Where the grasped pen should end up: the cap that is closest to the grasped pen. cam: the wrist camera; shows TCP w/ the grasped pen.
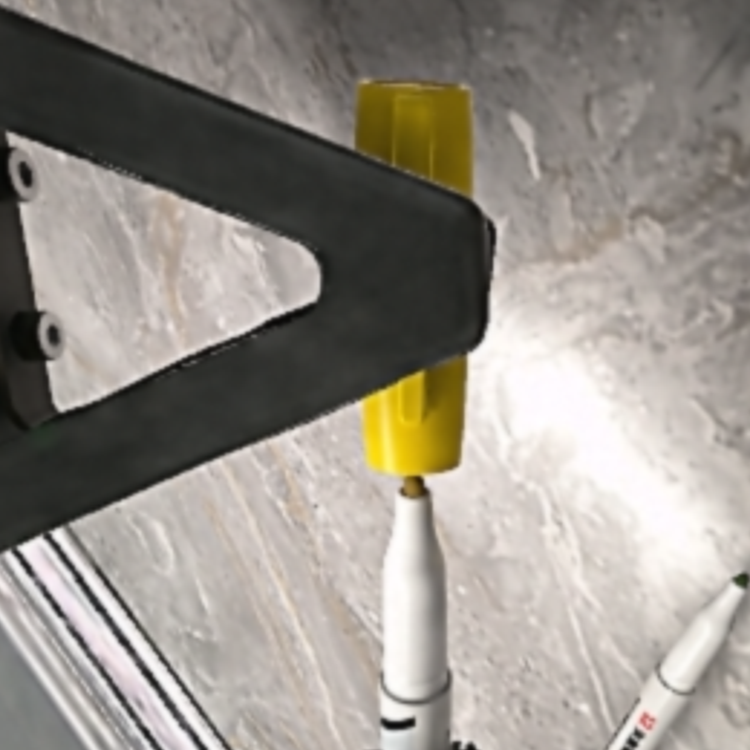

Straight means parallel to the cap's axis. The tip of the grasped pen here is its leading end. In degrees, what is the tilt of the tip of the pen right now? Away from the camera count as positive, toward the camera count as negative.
-12.2°
